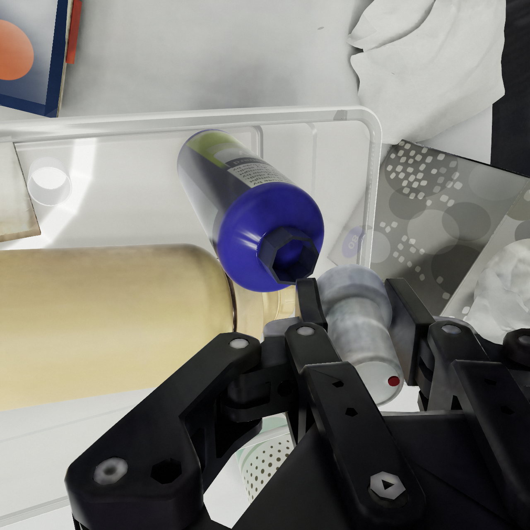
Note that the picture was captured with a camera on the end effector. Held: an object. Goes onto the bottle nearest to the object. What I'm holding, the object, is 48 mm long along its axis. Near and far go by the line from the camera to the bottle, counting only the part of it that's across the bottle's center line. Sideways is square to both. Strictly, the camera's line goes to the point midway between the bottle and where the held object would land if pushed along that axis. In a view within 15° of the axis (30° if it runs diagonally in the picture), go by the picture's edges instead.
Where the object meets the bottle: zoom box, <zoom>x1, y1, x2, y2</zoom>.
<zoom>210, 140, 490, 420</zoom>
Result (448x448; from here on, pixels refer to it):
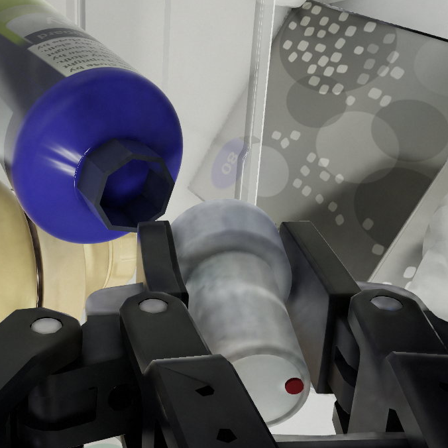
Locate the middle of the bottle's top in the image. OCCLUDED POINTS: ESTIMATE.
(135, 194)
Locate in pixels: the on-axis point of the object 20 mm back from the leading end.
(236, 300)
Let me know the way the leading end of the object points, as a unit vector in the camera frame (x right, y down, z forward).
[-0.02, -0.45, 0.89]
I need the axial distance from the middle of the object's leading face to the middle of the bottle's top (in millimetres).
26.4
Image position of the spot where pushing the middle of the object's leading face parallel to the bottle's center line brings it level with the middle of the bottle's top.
(166, 204)
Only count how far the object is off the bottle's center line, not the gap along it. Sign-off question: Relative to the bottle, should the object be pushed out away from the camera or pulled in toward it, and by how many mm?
In toward the camera, 9.7 mm
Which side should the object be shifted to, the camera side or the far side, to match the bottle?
The camera side, 9.7 mm.
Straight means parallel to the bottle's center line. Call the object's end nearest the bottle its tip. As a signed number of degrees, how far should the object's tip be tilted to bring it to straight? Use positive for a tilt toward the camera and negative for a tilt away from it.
+15°
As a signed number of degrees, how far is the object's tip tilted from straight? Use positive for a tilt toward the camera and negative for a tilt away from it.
-15°
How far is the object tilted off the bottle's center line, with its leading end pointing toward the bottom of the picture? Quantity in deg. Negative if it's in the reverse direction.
-16
